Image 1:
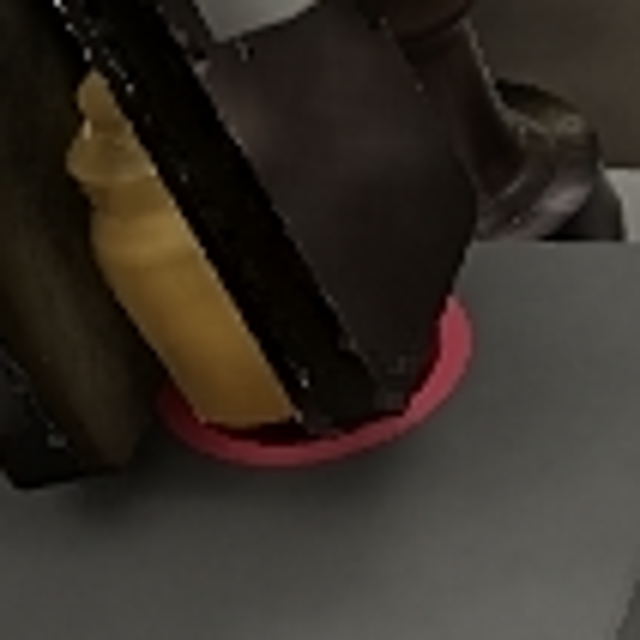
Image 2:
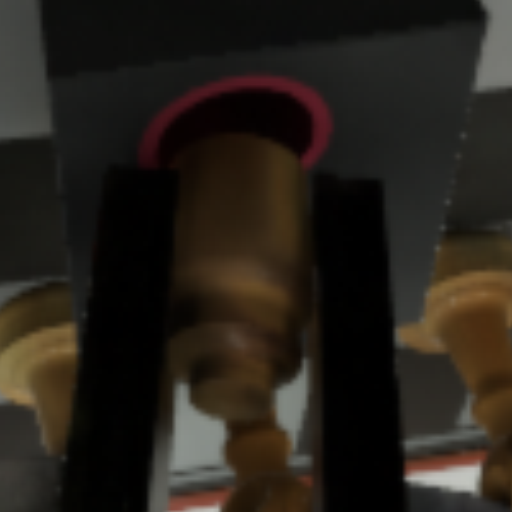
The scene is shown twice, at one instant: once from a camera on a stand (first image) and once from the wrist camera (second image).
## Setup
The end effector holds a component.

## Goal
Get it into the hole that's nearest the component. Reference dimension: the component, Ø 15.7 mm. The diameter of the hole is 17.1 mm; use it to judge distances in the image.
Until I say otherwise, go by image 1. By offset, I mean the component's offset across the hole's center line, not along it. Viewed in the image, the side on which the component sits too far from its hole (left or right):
Left

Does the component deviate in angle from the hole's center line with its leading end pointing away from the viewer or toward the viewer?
toward

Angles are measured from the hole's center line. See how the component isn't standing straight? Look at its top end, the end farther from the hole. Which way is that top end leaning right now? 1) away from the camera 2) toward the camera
1
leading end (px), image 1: (293, 358)
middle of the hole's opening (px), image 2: (235, 143)
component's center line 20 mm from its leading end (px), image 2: (232, 363)
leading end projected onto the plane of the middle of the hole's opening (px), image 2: (233, 157)
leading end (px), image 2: (238, 173)
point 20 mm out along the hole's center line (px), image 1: (249, 111)

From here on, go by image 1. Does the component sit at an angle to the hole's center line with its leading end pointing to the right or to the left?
right

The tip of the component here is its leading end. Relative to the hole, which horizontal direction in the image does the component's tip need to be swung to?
Left

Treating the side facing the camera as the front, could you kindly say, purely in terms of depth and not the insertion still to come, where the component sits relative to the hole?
In front of it

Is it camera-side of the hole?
Yes.
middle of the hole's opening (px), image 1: (312, 360)
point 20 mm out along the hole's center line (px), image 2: (285, 324)
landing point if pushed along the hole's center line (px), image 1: (300, 382)
